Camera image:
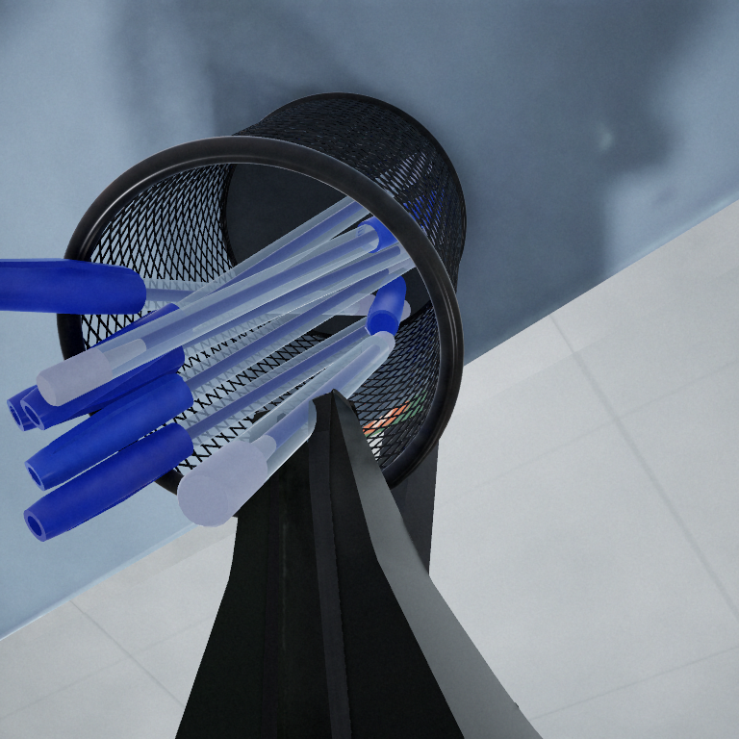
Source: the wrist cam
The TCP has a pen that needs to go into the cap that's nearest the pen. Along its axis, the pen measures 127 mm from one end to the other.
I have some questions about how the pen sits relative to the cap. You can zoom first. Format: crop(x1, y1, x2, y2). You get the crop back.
crop(340, 290, 450, 400)
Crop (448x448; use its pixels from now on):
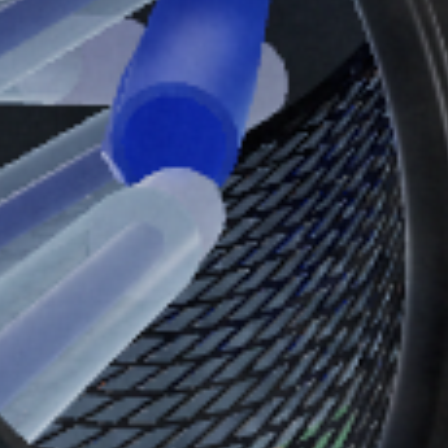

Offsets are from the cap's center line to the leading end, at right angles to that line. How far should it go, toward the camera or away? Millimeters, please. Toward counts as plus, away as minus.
+0.9 mm

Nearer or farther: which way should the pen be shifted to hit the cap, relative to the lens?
Nearer

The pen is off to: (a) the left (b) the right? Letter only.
b

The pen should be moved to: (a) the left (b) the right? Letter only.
a

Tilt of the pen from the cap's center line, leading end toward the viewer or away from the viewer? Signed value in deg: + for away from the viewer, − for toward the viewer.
11

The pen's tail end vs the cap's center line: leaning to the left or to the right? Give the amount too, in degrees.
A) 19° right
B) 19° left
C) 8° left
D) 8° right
C

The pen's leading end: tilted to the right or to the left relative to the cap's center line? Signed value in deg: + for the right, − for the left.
8

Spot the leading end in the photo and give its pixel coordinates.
(212, 184)

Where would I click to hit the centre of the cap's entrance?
(174, 144)

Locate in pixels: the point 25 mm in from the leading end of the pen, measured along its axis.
(142, 245)

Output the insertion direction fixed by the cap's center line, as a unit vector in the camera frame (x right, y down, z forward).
[0.12, -0.42, 0.90]

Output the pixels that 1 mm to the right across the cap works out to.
13.8

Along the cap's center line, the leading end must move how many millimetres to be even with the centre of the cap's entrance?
3.3 mm

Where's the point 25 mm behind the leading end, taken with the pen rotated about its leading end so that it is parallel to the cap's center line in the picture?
(175, 331)

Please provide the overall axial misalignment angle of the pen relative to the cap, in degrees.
14
